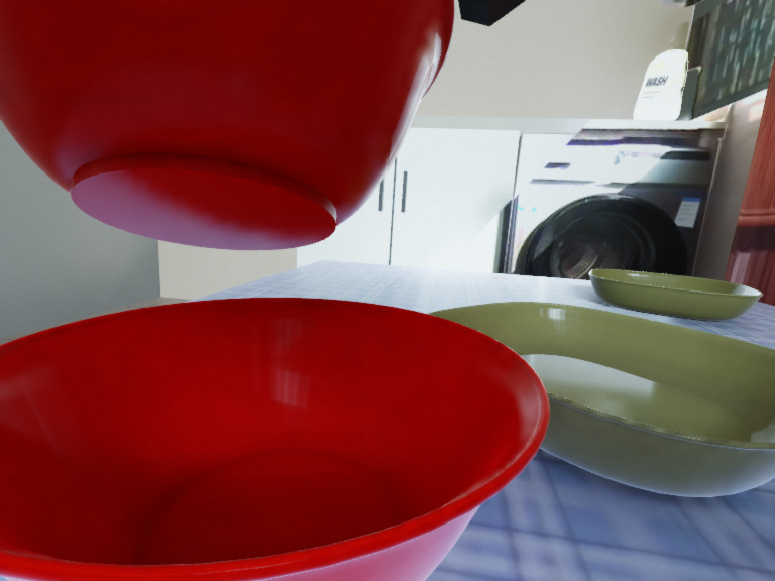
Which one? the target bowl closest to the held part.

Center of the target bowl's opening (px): [280, 350]
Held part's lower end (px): [219, 221]
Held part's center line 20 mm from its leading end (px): [223, 141]
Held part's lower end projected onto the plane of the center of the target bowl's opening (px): [221, 333]

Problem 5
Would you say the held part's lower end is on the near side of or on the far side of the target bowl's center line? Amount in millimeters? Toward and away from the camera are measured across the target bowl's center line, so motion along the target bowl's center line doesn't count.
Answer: 15 mm to the far side

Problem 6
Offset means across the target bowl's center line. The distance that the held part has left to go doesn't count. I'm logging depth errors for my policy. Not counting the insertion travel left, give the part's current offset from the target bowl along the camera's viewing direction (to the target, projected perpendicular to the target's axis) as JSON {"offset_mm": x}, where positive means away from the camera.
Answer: {"offset_mm": 15}

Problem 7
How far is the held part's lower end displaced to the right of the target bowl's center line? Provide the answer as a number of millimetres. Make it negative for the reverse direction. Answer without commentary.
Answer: -13

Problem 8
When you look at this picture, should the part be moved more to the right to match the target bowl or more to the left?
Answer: right

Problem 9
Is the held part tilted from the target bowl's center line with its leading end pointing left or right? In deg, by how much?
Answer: 3° left

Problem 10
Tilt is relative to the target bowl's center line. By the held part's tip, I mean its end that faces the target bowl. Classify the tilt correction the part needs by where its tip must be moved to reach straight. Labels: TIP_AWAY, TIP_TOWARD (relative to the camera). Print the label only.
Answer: TIP_AWAY

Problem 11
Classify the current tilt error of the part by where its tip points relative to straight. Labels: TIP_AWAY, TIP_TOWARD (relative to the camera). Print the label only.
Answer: TIP_TOWARD
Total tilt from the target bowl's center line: 19°
